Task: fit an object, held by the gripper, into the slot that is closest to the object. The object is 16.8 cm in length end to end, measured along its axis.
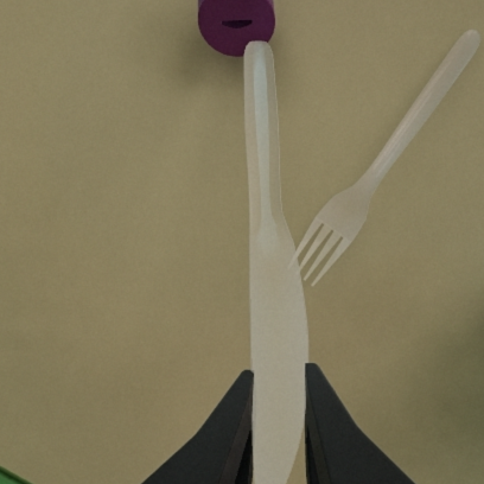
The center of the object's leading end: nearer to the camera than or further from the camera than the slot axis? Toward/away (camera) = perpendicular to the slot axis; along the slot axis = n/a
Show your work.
Leading end at [257, 41], slot at [236, 24]
Gap along the axis ≈ 2.9 mm
Pushed straight in, it lands at [257, 36]
Its miss has a component of 12.9 px further from the camera
Scale that way ≈ 2.21 px/mm
Offset = 12.9 / 2.21 = 5.8 mm
Answer: further

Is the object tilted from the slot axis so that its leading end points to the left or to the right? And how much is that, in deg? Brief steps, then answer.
Leading end at [257, 41]
50 mm back along its center line: [262, 129]
If it were straight, that would be at [264, 136]
The difference has a component of 1.5 px to the left
At about 2.75 px/mm, that's 1.5 / 2.75 = 0.5 mm
Its back end leans asin(0.5 / 50) = 1° that way, so its leading end points to the right
Answer: 1° right

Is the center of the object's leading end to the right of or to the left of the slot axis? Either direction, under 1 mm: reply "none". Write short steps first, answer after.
Leading end at [257, 41], slot at [236, 24]
Gap along the axis ≈ 2.9 mm
Pushed straight in, it lands at [257, 36]
Its miss has a component of 19.5 px to the right
Scale that way ≈ 2.43 px/mm
Offset = 19.5 / 2.43 = 8.0 mm
Answer: right
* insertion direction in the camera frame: [-0.07, -0.91, 0.40]
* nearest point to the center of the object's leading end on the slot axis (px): [237, 29]
